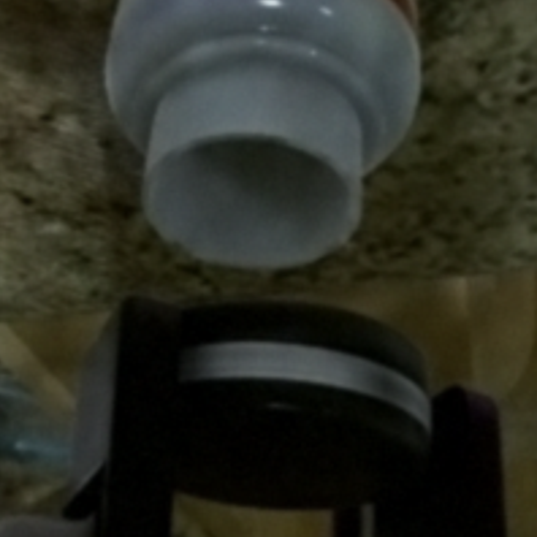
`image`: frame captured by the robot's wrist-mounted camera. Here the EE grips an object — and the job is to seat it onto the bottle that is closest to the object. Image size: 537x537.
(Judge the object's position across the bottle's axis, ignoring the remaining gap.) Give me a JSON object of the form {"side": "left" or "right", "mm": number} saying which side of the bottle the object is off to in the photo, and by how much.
{"side": "right", "mm": 5}
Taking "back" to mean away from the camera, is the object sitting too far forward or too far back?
too far back
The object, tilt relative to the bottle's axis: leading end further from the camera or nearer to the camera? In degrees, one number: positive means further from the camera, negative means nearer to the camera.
-4
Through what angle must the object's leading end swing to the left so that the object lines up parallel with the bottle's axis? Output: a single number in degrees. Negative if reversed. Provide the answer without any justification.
1
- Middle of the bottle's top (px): (250, 208)
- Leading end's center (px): (279, 368)
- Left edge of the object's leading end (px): (130, 355)
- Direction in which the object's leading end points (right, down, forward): [0.04, -0.87, 0.48]
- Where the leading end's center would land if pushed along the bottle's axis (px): (286, 227)
